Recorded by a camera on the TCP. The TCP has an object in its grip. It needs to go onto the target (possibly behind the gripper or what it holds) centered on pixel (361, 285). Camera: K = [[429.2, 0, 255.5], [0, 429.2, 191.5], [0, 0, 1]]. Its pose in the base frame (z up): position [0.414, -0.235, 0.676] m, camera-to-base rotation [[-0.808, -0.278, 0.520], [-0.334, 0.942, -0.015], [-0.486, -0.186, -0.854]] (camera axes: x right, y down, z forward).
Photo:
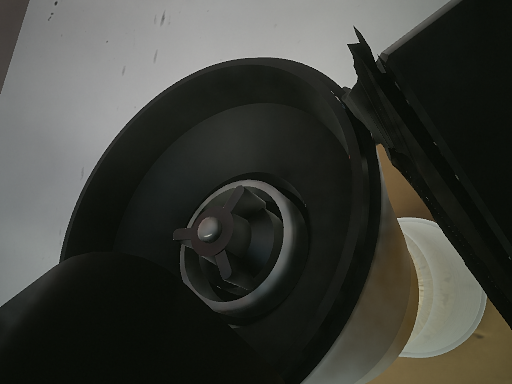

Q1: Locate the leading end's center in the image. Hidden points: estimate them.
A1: (324, 291)
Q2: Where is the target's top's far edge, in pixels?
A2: (298, 286)
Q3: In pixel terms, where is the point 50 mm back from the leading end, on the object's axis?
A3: (203, 226)
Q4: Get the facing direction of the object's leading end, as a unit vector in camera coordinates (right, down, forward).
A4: [0.53, 0.39, 0.75]
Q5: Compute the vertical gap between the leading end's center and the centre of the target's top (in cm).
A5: 2.19 cm
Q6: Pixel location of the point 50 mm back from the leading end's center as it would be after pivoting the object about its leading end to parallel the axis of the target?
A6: (212, 295)
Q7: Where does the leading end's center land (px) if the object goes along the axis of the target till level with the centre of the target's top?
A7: (349, 290)
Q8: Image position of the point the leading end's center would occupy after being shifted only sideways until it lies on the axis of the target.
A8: (337, 285)
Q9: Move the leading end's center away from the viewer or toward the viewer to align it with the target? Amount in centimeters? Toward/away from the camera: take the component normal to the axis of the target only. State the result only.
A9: Toward, 0.35 cm
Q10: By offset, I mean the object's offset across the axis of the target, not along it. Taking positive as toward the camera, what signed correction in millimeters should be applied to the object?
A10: +3.5 mm
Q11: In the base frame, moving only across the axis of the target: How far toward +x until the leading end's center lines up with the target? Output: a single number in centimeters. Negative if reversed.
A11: -0.26
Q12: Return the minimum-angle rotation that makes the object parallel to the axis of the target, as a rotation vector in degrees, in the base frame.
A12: [-11, -8, 0]
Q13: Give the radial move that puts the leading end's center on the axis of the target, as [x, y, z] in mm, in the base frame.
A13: [-2.6, -2.7, 0.0]
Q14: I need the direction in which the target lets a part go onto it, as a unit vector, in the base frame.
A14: [0.00, 0.00, -1.00]
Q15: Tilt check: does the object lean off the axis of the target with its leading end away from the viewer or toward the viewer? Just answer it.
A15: Toward
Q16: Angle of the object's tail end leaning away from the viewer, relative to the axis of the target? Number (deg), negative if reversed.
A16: 3.4
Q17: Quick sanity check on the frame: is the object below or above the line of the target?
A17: Below
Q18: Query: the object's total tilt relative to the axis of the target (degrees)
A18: 13.5°
